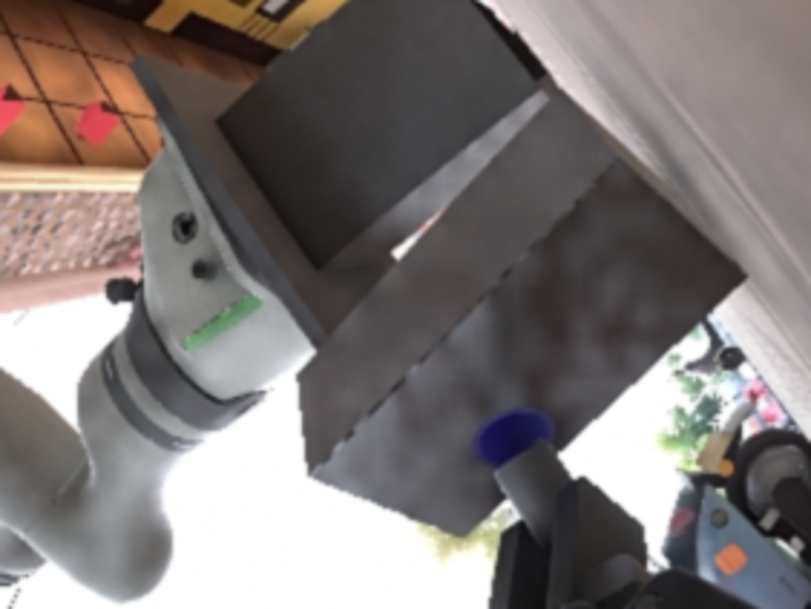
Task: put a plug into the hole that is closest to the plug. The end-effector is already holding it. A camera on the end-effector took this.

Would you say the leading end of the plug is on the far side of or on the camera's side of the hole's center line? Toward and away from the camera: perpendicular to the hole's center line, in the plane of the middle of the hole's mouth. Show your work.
Leading end at (518, 452), hole at (514, 439)
Gap along the axis ≈ 3.0 mm
Pushed straight in, it lands at (515, 443)
Its miss has a component of 4.6 px away from the camera
Scale that way ≈ 2.93 px/mm
Offset = 4.6 / 2.93 = 1.6 mm
Answer: far side

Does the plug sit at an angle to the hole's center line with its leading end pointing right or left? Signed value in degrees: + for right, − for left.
-11

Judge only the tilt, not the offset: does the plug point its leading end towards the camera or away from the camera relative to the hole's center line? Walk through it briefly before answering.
If it were straight, the plug would be seen about 49° from end-on
It's seen about 82° from end-on
Its tail end leans 82 - 49 = 33° away from the camera, so its leading end points towards the camera
Answer: towards
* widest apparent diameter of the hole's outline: 72 px
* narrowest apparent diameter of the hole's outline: 48 px
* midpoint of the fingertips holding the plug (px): (575, 533)
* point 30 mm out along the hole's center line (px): (555, 541)
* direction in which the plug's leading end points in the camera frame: [-0.54, -0.79, 0.28]
